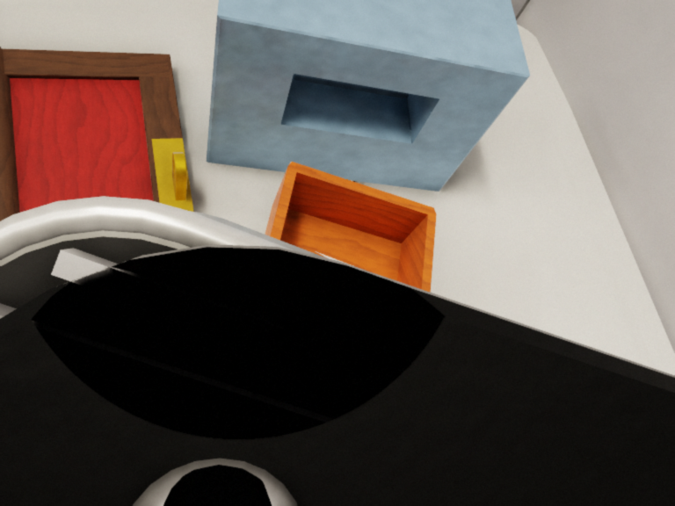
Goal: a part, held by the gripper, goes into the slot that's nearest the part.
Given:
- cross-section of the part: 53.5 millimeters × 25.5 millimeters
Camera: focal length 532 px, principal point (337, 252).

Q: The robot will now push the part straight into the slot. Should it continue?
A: No. Tilt the part's rear end 10° right and 4° to the far side, pivoting on its leading end. Turn it 3° counterclockwise, as seen from its rear end. Shift the part 4 mm right and 5 mm to the near side. Then push it straight in.
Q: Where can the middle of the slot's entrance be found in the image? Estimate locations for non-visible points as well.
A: (358, 111)
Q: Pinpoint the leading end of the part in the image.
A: (353, 202)
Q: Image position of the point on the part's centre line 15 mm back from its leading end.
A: (347, 238)
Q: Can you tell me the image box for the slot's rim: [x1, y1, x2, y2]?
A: [280, 73, 439, 143]
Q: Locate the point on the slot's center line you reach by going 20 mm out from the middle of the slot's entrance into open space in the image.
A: (361, 154)
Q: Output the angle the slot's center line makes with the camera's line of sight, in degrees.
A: 49
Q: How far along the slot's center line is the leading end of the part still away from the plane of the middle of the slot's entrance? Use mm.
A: 37 mm
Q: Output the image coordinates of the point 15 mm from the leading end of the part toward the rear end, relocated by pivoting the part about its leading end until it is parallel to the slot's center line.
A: (355, 239)
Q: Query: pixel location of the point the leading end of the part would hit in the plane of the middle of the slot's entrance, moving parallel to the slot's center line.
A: (349, 120)
